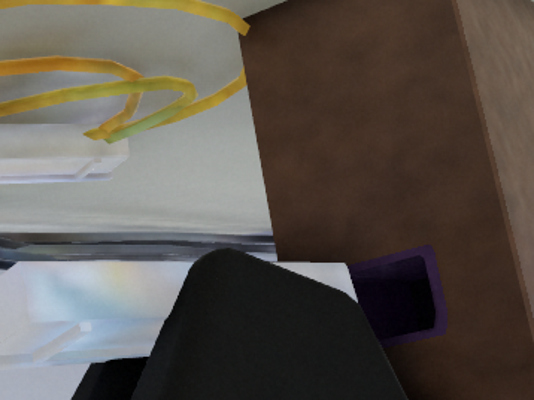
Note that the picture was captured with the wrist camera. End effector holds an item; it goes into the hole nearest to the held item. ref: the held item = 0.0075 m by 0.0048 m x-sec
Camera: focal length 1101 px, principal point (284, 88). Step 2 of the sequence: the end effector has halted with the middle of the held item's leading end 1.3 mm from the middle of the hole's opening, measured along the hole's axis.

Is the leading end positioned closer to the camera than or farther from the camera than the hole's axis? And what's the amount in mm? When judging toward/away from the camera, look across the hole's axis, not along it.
5 mm farther
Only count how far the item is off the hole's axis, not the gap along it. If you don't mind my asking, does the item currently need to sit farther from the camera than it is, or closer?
closer
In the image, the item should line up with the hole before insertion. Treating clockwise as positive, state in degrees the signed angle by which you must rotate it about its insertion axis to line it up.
+9°
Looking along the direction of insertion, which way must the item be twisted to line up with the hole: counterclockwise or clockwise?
clockwise
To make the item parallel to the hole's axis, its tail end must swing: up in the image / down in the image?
up
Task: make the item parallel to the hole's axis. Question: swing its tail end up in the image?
yes
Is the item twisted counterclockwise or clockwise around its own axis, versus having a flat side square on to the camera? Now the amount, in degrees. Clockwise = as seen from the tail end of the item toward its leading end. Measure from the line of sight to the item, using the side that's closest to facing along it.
19° counterclockwise
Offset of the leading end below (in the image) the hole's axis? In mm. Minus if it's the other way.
0
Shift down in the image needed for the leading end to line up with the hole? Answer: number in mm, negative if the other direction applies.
0
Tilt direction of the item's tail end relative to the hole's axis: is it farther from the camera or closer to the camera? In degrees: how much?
13° farther
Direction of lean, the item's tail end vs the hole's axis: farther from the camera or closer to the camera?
farther
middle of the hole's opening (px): (384, 301)
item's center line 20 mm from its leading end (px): (136, 312)
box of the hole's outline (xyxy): [333, 254, 439, 347]
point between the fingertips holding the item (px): (241, 297)
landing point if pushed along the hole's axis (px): (336, 305)
